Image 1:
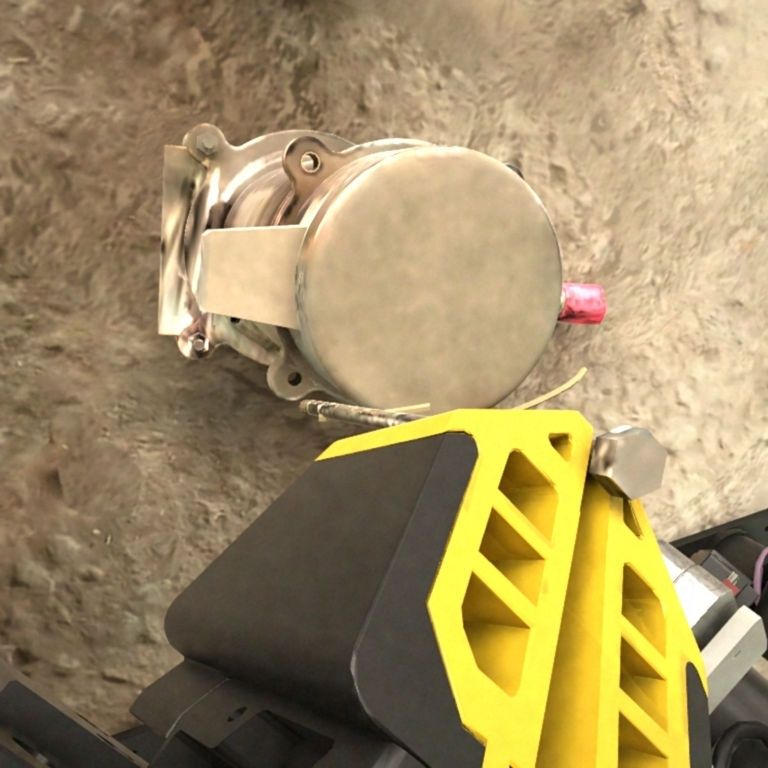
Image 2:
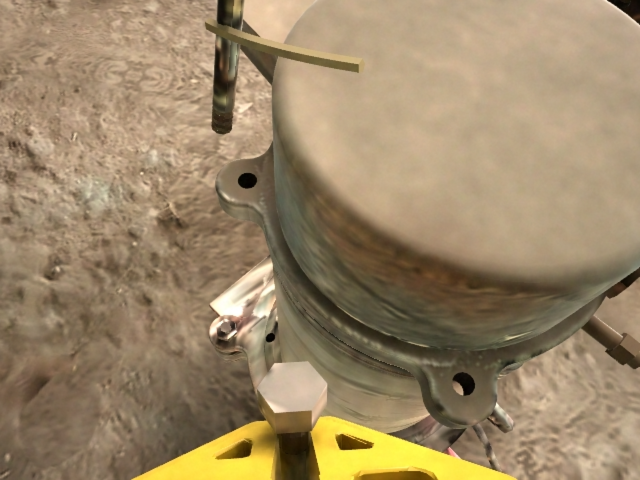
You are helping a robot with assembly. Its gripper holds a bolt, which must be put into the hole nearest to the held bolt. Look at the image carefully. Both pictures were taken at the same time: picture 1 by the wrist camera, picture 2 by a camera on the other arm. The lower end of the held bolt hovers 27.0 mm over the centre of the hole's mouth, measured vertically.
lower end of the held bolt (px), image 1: [305, 406]
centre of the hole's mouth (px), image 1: [294, 379]
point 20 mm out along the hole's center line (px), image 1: [305, 390]
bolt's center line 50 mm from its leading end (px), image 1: [347, 413]
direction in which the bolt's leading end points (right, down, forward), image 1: [-0.36, -0.02, 0.93]
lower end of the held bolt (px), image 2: [221, 128]
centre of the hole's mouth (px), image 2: [247, 180]
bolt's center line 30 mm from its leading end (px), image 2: [229, 22]
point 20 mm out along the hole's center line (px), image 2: [241, 139]
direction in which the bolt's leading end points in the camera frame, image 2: [-0.21, 0.56, 0.80]
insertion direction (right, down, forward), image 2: [-0.04, 0.46, 0.89]
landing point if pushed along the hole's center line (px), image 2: [233, 186]
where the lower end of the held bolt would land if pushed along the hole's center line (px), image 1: [291, 389]

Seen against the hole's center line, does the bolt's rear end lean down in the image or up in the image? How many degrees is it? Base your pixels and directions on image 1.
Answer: up, 11.9°

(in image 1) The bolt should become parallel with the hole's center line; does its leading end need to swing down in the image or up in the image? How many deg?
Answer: up, 11.9°

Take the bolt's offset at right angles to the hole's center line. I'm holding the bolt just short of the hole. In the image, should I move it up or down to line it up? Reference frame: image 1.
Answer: up

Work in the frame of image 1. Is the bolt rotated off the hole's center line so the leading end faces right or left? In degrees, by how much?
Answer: left, 3.1°

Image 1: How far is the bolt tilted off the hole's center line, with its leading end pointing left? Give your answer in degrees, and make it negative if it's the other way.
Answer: 3.1

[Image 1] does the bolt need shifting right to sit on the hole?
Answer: yes

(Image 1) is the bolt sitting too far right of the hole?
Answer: no
